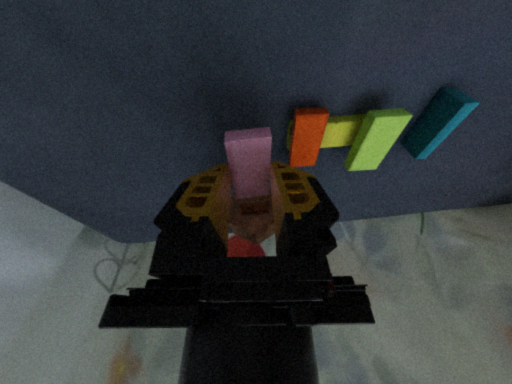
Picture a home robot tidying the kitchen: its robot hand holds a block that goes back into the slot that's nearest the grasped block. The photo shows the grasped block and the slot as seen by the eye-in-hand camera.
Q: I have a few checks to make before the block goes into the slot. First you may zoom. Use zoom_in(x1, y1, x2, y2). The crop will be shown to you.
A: zoom_in(190, 120, 310, 240)
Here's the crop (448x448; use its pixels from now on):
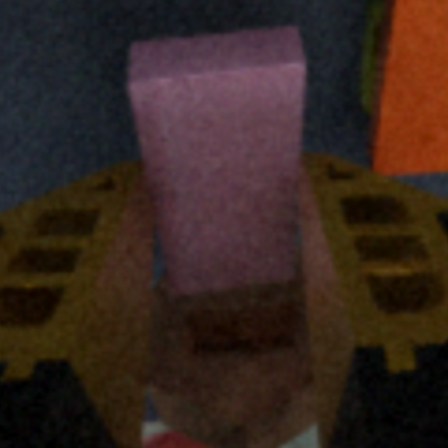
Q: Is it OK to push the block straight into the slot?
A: No. Turn the block 5° clockwise, as seen from its rear end. Then guide it straight in.
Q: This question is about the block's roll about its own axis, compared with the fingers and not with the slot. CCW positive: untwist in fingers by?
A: -8°
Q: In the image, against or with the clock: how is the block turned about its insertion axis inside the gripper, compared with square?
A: against the clock
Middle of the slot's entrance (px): [240, 329]
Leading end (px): [231, 270]
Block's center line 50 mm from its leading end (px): [220, 109]
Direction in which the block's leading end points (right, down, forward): [0.03, 0.61, 0.79]
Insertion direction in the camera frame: [0.05, 0.60, 0.80]
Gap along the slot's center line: 0.0270 m
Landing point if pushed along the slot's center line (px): [238, 327]
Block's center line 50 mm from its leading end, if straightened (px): [212, 112]
